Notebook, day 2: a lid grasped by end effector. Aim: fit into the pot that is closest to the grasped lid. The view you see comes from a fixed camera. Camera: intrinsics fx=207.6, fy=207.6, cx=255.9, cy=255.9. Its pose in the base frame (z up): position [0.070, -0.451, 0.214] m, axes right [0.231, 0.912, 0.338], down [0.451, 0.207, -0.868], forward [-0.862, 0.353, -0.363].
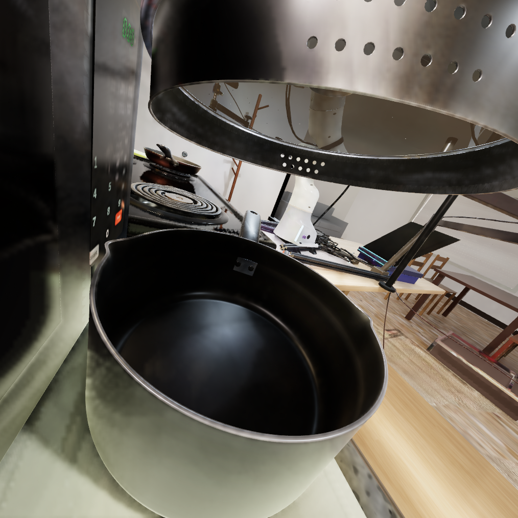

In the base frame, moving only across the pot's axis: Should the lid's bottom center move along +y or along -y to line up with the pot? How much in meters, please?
0.0095 m -y
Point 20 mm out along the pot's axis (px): (263, 262)
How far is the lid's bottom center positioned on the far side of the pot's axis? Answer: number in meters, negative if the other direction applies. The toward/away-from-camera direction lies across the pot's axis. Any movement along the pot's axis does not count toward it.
0.0106
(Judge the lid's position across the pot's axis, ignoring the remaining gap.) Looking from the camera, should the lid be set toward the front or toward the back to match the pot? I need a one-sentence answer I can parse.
It should be set toward the front.
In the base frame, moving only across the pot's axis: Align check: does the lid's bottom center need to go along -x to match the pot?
No
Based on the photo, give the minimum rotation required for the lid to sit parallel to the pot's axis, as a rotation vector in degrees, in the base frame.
[-6, 7, 0]
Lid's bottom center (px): (312, 164)
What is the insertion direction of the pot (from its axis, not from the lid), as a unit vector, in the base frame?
[0.00, 0.00, -1.00]
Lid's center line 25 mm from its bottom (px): (323, 123)
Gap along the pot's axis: 0.0957 m
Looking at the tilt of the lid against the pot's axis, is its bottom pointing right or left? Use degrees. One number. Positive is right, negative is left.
8
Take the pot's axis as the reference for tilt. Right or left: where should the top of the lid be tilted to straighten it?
right
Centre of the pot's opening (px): (254, 283)
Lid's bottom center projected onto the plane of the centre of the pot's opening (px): (263, 280)
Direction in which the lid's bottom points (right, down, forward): [-0.21, 0.93, 0.30]
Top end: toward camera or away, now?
away
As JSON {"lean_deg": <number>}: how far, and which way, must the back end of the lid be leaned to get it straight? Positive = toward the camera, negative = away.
{"lean_deg": 3}
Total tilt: 9 degrees
